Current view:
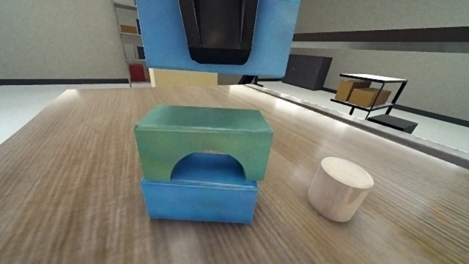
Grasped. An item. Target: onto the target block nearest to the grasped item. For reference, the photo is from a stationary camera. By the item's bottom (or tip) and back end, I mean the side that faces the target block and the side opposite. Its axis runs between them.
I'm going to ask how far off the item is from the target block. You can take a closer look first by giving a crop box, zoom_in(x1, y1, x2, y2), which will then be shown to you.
zoom_in(110, 0, 370, 260)
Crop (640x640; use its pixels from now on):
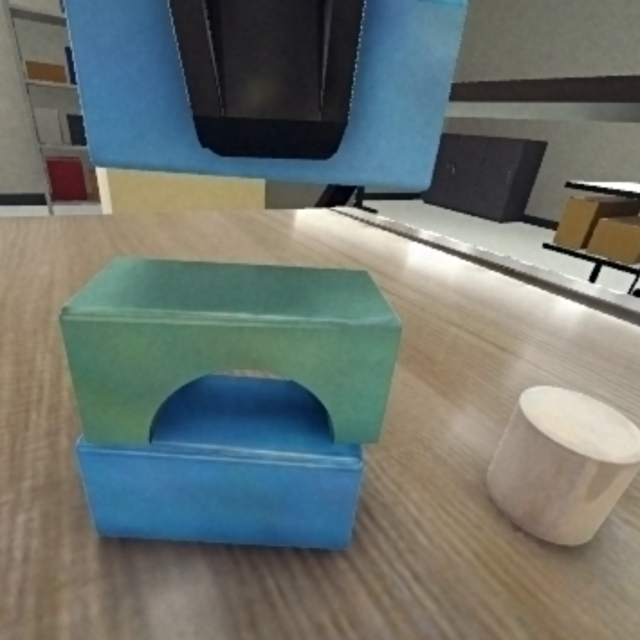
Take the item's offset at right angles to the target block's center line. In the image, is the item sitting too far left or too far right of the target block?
Right
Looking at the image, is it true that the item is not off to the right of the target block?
No
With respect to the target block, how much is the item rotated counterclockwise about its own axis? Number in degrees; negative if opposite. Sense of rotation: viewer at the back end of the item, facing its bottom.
0.2
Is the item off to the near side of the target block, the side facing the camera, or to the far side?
far
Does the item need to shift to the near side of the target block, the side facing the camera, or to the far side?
near
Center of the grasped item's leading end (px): [267, 171]
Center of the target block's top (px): [243, 284]
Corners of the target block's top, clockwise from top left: [50, 310], [115, 254], [369, 268], [407, 323]
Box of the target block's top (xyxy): [50, 254, 407, 323]
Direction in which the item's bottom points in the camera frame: [-0.08, 0.88, 0.46]
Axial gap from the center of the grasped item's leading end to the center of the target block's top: 21.5 mm
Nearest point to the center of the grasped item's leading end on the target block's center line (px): [244, 176]
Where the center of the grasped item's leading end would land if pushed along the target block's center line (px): [264, 266]
